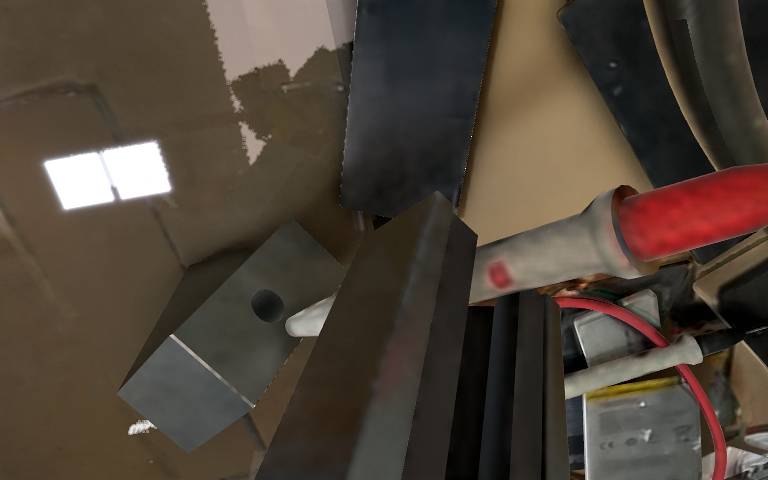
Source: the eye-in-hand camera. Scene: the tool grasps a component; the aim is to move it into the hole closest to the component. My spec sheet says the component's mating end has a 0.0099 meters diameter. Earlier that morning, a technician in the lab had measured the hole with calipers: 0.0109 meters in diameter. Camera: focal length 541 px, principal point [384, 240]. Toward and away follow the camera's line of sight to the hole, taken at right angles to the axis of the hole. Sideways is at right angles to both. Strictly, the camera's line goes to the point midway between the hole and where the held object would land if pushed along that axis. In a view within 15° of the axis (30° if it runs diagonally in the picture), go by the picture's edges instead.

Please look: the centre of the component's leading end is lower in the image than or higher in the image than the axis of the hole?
Lower
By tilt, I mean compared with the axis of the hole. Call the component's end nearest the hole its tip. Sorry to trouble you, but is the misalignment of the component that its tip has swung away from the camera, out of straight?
Yes
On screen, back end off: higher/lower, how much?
Lower, 10.9°
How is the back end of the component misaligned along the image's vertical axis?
Tilted down
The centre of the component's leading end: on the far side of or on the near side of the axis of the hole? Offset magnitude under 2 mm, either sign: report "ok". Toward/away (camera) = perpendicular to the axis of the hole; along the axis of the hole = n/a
ok
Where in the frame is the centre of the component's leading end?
[294, 326]
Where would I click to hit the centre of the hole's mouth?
[268, 305]
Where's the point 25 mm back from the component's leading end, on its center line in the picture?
[340, 313]
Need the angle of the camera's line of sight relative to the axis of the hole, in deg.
39.7
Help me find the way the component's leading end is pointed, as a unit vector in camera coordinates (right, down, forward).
[-0.61, 0.26, 0.75]
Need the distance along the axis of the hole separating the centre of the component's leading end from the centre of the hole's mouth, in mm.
2
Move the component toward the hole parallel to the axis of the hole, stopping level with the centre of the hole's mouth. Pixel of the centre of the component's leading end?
[290, 329]
